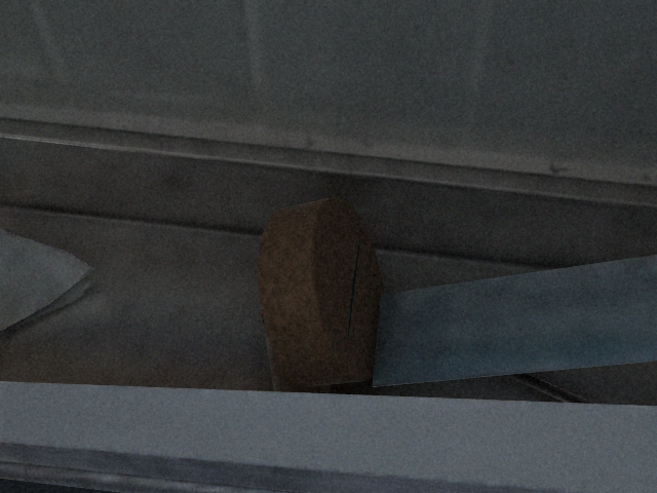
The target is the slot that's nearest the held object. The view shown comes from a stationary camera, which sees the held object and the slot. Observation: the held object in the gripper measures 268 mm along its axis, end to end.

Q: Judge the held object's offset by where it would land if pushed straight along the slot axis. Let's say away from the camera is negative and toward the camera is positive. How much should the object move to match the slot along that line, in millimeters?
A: +18.5 mm
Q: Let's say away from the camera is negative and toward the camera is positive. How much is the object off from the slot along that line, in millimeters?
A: -18.5 mm
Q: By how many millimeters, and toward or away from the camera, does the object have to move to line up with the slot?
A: 18.5 mm toward the camera.
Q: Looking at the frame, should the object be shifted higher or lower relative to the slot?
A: Higher
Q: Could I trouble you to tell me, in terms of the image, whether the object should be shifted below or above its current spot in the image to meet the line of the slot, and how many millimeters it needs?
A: Above, 24.0 mm
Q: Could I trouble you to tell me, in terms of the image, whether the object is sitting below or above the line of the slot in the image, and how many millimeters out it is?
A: Below, 24.0 mm
